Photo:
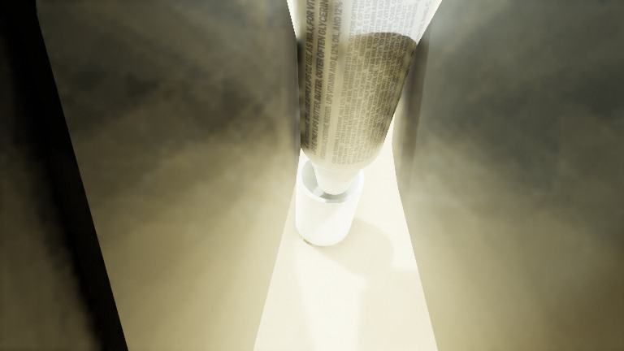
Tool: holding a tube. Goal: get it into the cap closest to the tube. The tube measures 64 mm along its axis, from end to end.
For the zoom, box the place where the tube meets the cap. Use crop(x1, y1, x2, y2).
crop(230, 60, 450, 280)
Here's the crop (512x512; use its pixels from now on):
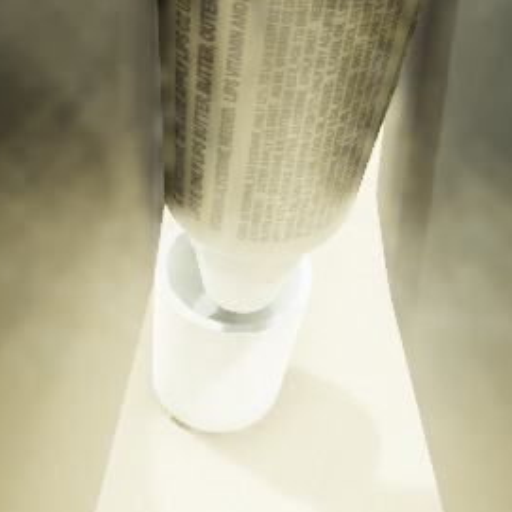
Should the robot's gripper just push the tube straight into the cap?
No. Tilt the tube's rear end 7° away from the camera, pivoting on its lower end. Shift the tube 5 mm away from the camera. Then slide it straight in.
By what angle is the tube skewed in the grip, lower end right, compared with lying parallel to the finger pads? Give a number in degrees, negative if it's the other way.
-3
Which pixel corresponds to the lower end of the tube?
[240, 283]
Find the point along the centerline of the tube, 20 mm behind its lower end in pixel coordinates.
[264, 146]
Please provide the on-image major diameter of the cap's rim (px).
136
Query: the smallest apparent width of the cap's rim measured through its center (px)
104
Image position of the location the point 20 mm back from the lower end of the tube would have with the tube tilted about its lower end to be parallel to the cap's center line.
[271, 124]
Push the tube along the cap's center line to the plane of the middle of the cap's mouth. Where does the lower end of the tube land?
[235, 307]
